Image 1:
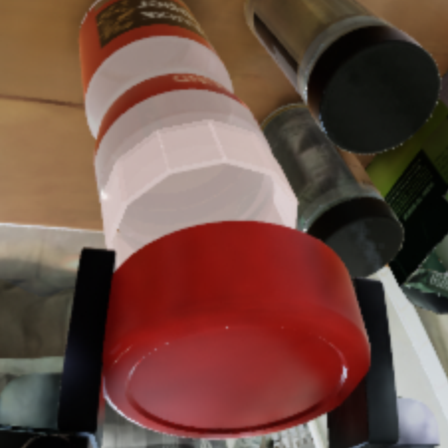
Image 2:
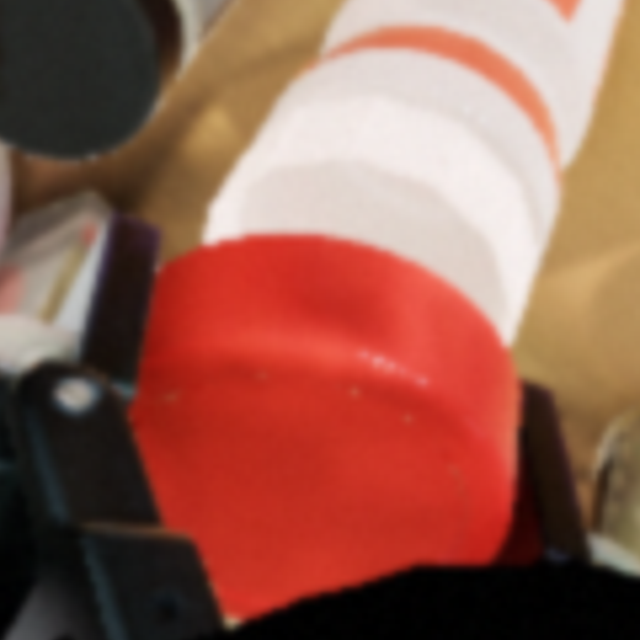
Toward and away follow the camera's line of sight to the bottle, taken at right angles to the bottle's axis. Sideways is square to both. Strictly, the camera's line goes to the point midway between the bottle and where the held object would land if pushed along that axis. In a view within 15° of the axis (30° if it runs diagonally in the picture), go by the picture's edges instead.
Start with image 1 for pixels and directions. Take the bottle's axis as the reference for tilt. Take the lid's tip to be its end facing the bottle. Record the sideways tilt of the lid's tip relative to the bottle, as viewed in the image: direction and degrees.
Right, 8.9°
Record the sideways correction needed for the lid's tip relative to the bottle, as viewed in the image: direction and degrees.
Left, 8.9°
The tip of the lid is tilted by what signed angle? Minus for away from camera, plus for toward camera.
-4.6°
